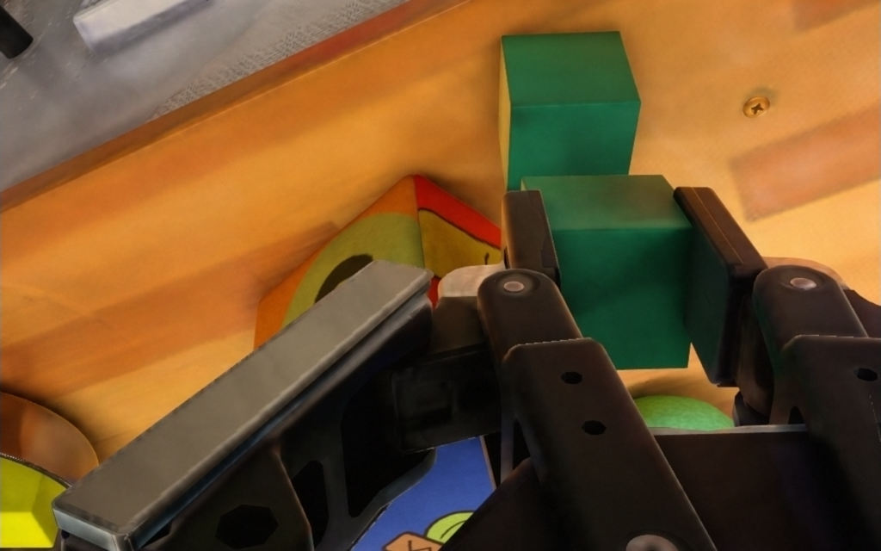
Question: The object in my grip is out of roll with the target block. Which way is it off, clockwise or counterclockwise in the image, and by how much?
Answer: Clockwise, by 2°.
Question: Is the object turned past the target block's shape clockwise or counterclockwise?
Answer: clockwise
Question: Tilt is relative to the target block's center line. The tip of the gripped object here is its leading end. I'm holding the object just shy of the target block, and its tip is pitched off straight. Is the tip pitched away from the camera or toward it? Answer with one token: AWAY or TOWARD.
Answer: AWAY
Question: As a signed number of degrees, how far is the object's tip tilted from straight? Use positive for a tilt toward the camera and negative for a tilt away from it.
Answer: -21°
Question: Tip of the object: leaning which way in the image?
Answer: Left
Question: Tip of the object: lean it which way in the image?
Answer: Right
